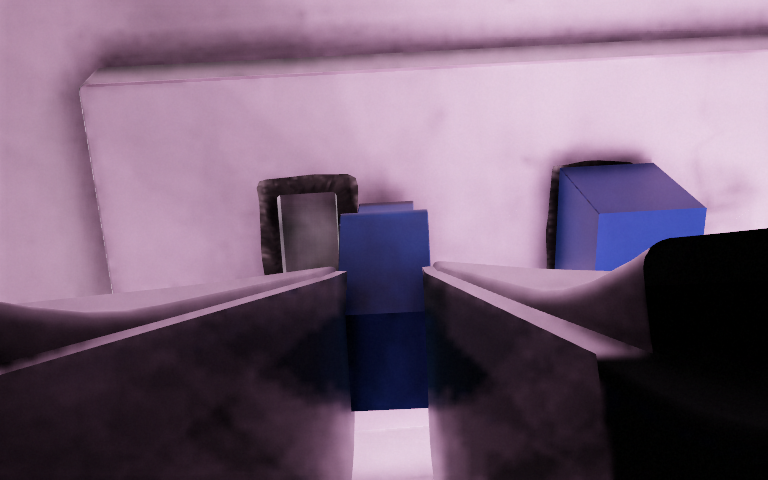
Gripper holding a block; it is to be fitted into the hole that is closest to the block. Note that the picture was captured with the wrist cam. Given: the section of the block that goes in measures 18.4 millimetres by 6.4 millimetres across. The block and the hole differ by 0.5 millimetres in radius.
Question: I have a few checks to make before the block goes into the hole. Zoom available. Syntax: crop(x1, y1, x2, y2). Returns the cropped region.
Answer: crop(210, 60, 630, 480)
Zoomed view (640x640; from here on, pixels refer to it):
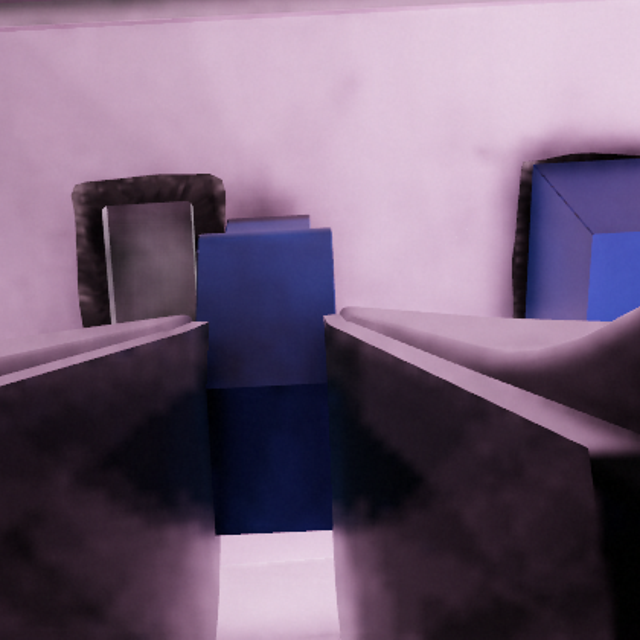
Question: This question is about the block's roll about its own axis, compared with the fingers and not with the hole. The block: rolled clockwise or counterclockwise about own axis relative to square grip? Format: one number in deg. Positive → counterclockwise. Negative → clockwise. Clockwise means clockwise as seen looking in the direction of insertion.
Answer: 1
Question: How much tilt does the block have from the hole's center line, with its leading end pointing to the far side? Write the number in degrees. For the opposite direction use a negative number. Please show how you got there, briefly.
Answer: If it were straight, the block would be seen about 26° from end-on
It's seen about 18° from end-on
Its back end leans 26 - 18 = 8° to the near side, so its leading end points to the far side
Final answer: 8
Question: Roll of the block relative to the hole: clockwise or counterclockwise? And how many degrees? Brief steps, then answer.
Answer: Across its leading end, its midline runs from (235, 331) to (315, 327)
Matched to the hole, that would run from (235, 330) to (315, 328)
So it's rolled about 1° counterclockwise
Final answer: Counterclockwise, 1°
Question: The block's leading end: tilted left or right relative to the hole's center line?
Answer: Right
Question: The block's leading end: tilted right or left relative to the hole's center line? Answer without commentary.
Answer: Right
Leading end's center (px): (275, 329)
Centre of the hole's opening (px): (154, 313)
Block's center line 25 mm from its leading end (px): (271, 451)
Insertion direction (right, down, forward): [-0.09, -0.38, 0.92]
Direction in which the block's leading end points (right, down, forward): [0.02, -0.26, 0.96]
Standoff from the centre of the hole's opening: 4.2 mm
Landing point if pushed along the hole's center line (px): (270, 308)
